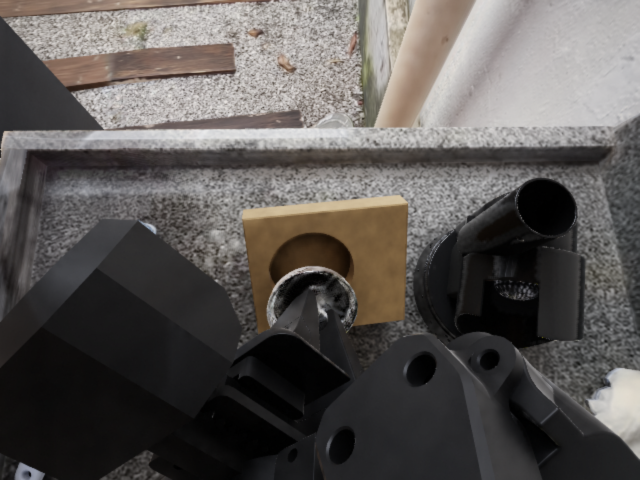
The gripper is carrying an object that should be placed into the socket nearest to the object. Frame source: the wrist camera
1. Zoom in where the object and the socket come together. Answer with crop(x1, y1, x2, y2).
crop(210, 190, 410, 390)
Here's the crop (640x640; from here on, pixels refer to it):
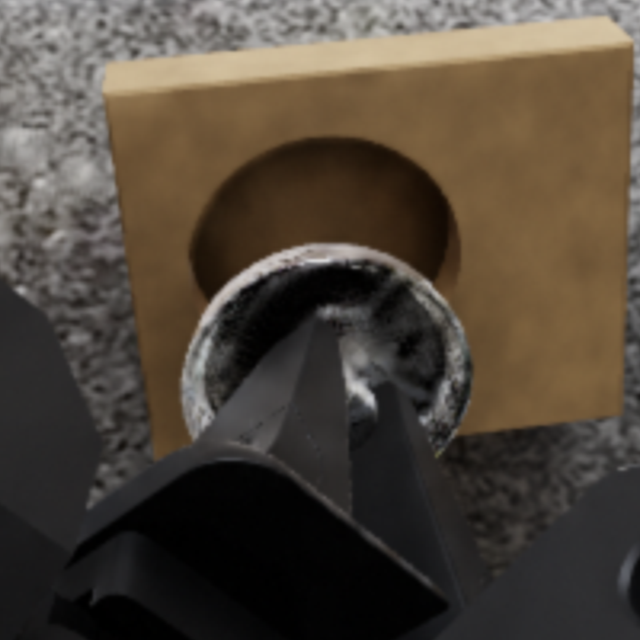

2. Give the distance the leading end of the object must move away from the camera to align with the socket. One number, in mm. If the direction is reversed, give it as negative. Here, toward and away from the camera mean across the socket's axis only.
-6.7

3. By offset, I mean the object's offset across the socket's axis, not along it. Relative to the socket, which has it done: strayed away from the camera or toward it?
away

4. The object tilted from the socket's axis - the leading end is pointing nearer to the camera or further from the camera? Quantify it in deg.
0.6° nearer

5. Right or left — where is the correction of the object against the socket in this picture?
Right

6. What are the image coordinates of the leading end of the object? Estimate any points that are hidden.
(323, 361)

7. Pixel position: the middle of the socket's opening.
(326, 263)

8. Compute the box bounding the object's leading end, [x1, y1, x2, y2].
[188, 241, 455, 472]

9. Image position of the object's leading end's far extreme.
(348, 468)

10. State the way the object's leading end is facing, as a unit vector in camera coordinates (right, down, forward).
[-0.13, -0.39, 0.91]

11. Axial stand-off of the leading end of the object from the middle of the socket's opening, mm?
19.1 mm
